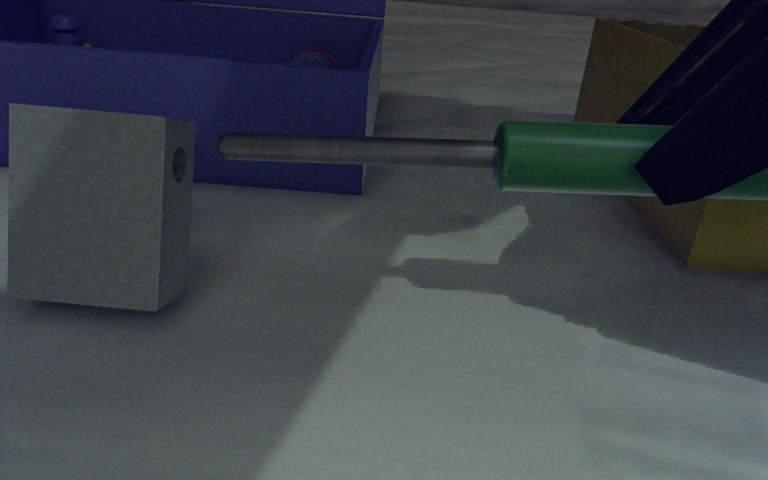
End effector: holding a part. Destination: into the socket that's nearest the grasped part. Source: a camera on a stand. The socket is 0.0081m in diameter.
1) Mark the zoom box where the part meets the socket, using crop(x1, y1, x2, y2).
crop(90, 0, 360, 270)
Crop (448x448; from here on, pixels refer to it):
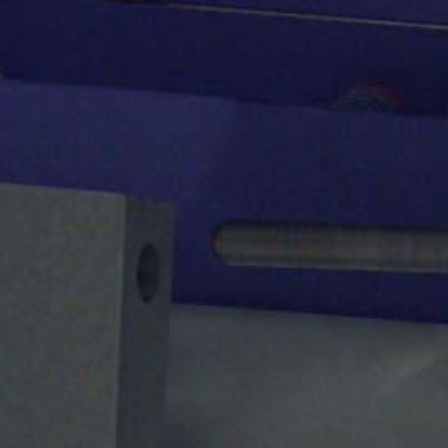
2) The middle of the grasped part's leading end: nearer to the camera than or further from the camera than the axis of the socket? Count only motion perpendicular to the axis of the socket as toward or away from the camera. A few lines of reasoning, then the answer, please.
Leading end at [213, 241], socket at [148, 272]
Gap along the axis ≈ 9.3 mm
Pushed straight in, it lands at [143, 234]
Its miss has a component of 6.7 px nearer to the camera
Scale that way ≈ 2.84 px/mm
Offset = 6.7 / 2.84 = 2.4 mm
Final answer: nearer
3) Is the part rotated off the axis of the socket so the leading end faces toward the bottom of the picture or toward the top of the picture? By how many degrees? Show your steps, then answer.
Leading end at [213, 241]
30 mm back along its center line: [442, 249]
If it were straight, that would be at [441, 261]
The difference has a component of 12.3 px toward the top of the picture
At about 7.75 px/mm, that's 12.3 / 7.75 = 1.6 mm
Its tail end leans asin(1.6 / 30) = 3° that way, so its leading end points toward the bottom of the picture
Final answer: down, 3 degrees
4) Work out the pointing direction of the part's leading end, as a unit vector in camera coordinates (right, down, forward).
[-1.00, -0.04, 0.03]
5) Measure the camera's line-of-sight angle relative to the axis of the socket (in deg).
69 degrees
